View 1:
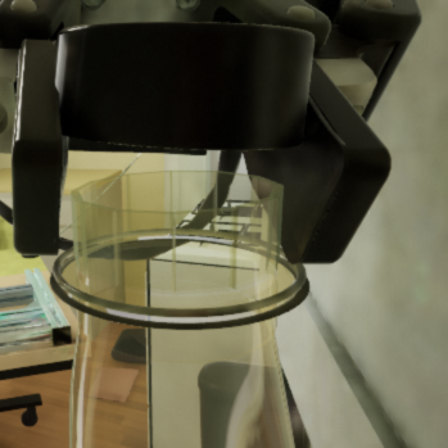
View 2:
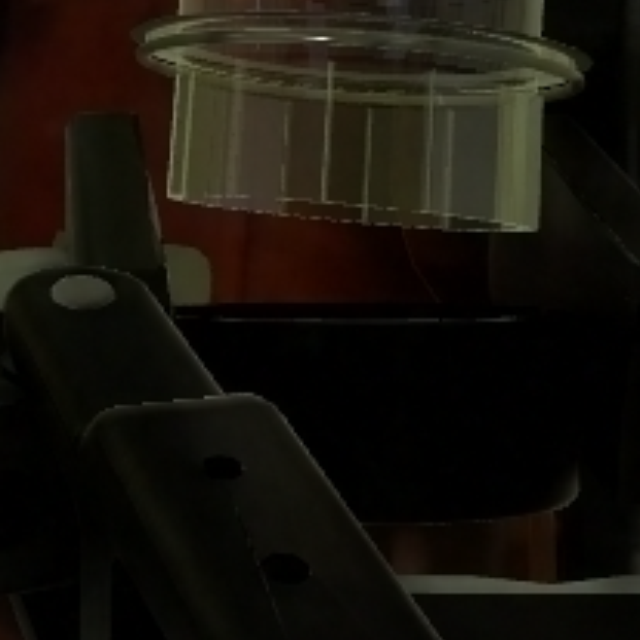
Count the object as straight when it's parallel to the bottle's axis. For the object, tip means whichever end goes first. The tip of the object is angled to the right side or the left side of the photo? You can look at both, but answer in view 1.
It is angled to the left side.
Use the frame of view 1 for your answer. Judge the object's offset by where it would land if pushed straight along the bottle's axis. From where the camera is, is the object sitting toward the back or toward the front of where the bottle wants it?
back
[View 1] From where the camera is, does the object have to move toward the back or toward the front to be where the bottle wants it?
front
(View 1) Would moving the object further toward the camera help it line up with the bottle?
Yes
